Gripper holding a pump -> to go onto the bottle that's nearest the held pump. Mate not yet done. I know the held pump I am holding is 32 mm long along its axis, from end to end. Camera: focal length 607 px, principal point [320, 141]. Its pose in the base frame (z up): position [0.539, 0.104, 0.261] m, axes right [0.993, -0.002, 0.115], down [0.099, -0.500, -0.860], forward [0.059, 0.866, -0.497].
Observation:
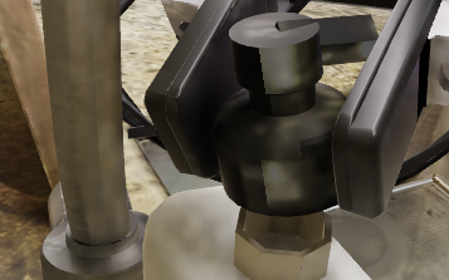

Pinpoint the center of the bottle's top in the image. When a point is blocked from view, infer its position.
[285, 224]
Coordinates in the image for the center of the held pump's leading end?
[292, 177]
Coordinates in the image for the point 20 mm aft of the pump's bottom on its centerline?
[281, 85]
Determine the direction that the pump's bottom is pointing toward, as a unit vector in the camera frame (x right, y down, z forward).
[0.07, 0.81, 0.59]
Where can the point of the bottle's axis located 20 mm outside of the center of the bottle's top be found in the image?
[294, 136]
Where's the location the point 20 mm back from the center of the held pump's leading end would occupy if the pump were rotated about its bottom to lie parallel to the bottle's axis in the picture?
[303, 80]
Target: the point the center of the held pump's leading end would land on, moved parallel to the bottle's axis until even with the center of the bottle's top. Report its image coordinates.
[287, 224]
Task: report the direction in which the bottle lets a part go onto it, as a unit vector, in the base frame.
[0.00, 0.00, -1.00]
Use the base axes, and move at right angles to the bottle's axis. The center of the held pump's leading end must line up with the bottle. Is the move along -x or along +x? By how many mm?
0.4 mm -x
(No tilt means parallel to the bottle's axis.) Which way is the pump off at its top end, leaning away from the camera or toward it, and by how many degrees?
Toward the camera, 6°
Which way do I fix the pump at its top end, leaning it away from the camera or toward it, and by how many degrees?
Away from the camera, 6°
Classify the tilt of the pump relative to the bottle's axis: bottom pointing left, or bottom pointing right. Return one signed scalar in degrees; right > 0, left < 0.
10
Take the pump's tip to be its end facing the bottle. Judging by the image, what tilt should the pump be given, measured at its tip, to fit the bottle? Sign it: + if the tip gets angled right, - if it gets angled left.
-10°
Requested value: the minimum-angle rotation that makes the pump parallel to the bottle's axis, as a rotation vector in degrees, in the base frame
[-6, 10, 0]
